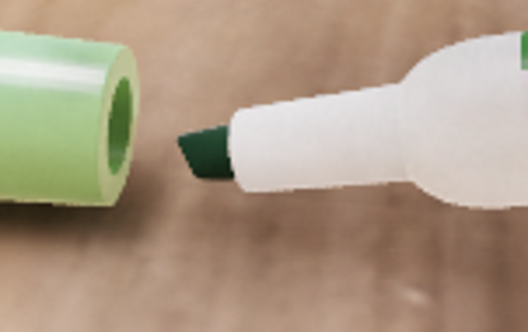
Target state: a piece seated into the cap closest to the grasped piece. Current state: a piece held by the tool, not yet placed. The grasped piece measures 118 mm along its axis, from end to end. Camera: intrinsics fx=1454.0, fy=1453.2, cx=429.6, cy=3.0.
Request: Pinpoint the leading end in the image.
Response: (175, 150)
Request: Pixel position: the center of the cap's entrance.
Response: (119, 125)
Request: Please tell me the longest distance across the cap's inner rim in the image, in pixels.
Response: 99
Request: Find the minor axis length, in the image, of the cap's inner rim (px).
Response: 23
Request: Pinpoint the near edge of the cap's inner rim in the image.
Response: (107, 124)
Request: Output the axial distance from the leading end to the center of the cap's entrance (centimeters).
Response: 0.56
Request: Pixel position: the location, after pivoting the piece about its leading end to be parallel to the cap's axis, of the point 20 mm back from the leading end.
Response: (379, 169)
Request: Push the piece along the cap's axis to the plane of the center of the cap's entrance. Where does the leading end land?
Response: (118, 145)
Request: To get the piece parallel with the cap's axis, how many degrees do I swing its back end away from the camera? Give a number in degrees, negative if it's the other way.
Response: 8
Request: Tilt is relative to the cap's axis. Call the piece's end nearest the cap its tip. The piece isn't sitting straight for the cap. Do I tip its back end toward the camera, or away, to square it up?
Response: Away
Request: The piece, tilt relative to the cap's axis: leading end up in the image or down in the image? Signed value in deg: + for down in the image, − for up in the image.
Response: 11
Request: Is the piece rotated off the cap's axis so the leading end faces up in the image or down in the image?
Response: down
